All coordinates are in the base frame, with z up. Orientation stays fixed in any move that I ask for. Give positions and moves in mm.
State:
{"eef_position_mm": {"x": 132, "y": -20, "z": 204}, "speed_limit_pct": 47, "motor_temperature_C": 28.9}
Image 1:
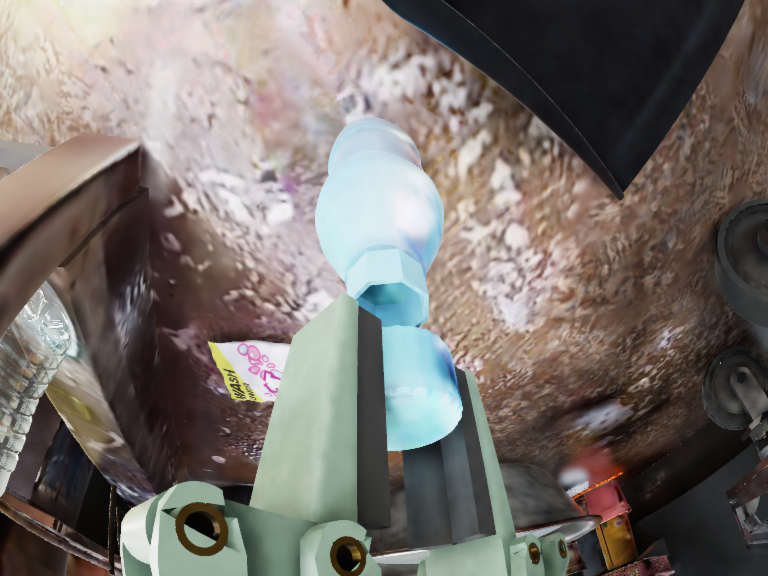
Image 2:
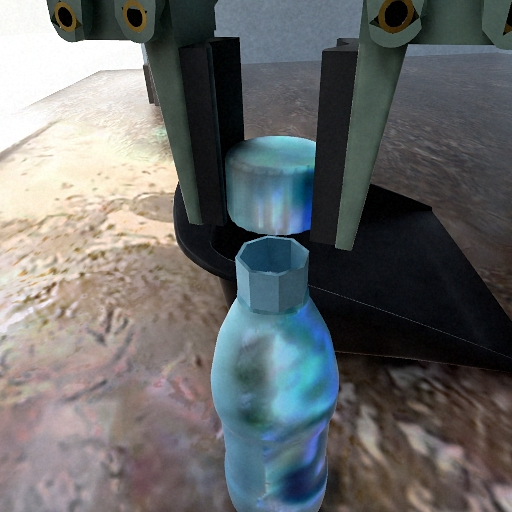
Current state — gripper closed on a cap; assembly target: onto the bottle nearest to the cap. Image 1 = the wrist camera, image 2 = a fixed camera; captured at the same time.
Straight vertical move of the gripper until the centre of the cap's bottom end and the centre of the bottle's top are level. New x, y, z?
{"x": 132, "y": -20, "z": 185}
